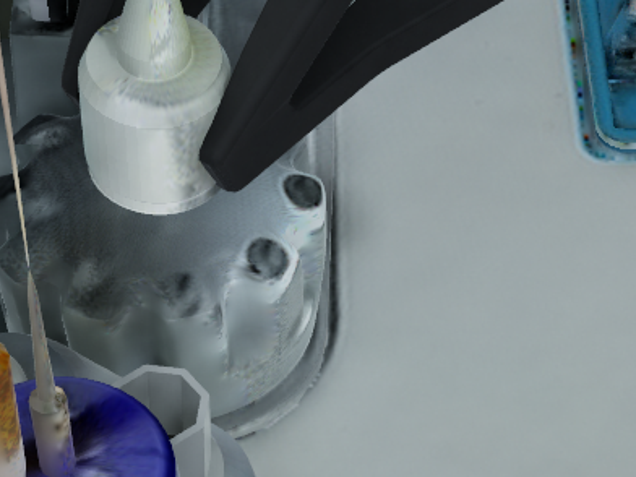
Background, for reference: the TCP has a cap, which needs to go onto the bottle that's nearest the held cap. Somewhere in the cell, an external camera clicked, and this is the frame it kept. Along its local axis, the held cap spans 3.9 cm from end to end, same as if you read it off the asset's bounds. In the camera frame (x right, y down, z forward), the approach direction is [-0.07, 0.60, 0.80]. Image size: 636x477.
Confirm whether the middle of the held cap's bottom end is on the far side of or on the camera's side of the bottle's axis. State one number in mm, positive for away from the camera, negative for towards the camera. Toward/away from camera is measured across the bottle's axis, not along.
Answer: 2.9
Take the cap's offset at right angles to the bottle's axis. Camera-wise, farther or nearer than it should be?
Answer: Farther
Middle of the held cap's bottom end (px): [160, 159]
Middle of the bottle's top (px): [157, 405]
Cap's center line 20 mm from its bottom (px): [157, 65]
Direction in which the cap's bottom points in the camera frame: [-0.07, 0.61, 0.79]
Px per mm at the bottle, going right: 5.9
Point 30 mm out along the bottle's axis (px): [152, 295]
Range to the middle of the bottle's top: 41.5 cm
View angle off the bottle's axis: 37°
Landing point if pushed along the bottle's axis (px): [170, 391]
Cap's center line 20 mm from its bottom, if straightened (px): [156, 66]
